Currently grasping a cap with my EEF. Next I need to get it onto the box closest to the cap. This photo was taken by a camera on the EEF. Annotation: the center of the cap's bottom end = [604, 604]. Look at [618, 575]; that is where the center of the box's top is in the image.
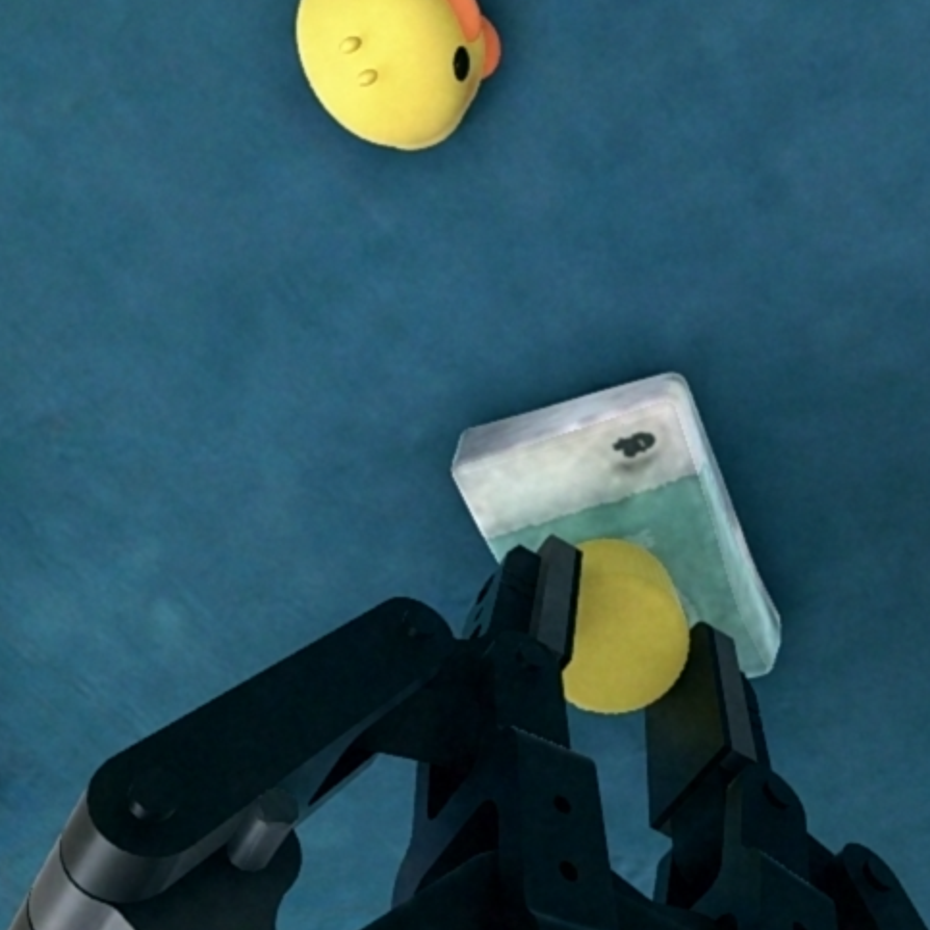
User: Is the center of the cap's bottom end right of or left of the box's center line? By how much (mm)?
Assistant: 2 mm left
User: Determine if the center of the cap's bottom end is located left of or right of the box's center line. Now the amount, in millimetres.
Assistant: 2 mm left
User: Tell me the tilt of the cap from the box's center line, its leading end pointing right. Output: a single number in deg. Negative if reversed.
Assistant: -9
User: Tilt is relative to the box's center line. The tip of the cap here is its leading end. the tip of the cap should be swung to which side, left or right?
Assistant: right
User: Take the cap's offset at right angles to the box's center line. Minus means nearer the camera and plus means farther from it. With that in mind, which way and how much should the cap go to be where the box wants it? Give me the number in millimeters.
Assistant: -3 mm
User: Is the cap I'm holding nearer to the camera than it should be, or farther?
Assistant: It's farther than it should be.
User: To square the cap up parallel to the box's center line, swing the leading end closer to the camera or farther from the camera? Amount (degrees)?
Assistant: 15° closer
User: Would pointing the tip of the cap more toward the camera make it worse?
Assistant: No
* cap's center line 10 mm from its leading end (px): [609, 625]
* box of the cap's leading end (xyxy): [534, 537, 675, 669]
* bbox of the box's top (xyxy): [447, 400, 779, 718]
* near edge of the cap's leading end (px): [609, 537]
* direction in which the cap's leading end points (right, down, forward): [-0.04, -0.21, 0.98]
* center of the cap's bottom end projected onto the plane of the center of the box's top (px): [607, 586]
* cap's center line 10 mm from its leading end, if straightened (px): [600, 635]
